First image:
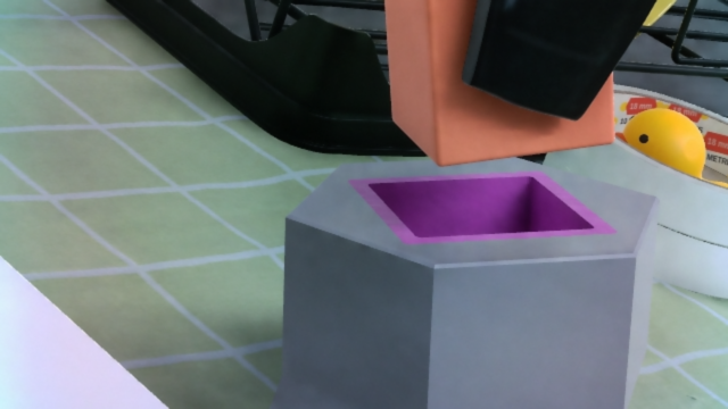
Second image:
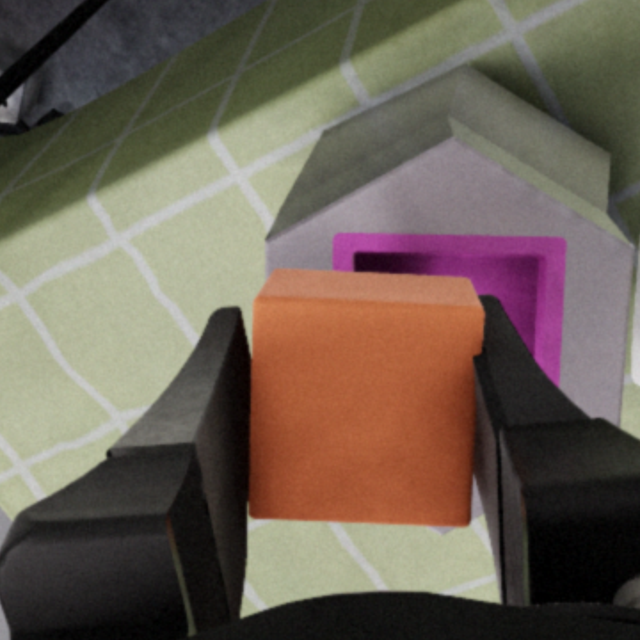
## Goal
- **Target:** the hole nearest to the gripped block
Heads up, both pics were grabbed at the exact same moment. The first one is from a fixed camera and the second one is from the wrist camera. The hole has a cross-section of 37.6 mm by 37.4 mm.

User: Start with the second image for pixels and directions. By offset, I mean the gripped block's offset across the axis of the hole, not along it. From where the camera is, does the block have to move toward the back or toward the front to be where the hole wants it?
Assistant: back
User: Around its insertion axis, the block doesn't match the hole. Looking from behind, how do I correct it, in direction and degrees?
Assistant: Counter-clockwise by 2°
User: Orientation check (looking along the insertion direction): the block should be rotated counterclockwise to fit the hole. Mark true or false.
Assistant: True
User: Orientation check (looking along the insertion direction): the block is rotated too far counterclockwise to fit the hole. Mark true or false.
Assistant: False
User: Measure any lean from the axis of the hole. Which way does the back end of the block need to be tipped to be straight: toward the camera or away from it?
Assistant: The back end needs to be tipped away from the camera.
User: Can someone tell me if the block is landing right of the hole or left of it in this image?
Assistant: It's landing left of it.
